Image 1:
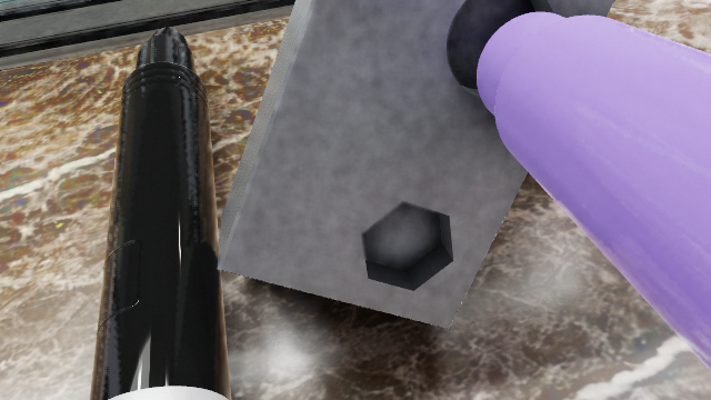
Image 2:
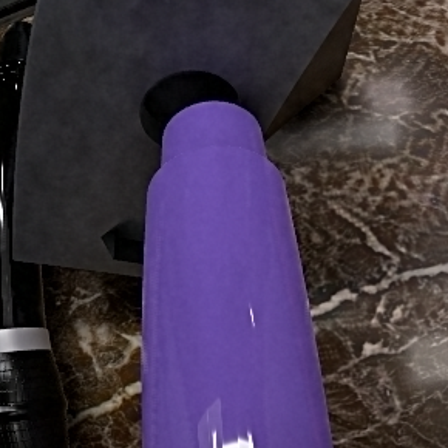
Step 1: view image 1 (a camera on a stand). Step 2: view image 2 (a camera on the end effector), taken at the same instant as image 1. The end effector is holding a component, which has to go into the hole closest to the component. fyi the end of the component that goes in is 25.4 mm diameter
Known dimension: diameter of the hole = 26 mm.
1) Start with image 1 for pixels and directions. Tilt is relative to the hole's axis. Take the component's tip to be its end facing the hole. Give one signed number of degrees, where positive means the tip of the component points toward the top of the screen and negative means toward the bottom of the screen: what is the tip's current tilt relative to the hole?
4
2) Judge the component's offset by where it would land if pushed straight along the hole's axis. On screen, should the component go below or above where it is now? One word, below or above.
above
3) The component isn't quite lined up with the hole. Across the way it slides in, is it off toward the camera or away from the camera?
away
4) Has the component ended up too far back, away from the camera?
Yes
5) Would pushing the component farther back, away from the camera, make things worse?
Yes
